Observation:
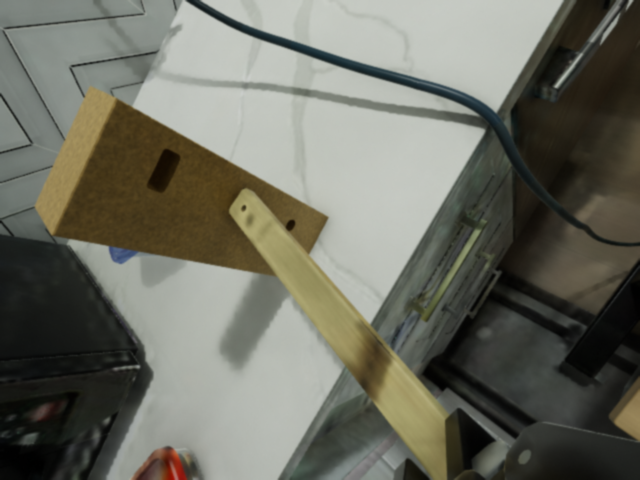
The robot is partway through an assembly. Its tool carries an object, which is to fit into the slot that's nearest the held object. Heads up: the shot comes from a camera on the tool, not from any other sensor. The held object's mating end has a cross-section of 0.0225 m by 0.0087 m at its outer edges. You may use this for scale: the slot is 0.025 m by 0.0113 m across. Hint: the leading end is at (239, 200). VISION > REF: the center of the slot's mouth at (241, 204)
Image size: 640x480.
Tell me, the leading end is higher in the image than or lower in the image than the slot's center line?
higher
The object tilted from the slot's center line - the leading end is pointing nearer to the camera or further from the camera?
further
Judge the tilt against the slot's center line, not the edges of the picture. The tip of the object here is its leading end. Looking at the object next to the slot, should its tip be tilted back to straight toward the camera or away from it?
Its tip should be tilted back toward the camera.
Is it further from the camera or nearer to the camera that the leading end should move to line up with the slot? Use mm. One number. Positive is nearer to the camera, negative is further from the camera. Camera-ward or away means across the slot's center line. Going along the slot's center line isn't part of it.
-5.7
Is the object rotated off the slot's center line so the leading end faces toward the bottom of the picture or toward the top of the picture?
up
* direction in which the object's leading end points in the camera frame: [-0.57, -0.58, 0.59]
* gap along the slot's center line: 2.5 mm
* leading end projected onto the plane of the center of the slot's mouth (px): (237, 198)
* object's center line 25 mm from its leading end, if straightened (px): (261, 212)
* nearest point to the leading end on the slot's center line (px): (243, 205)
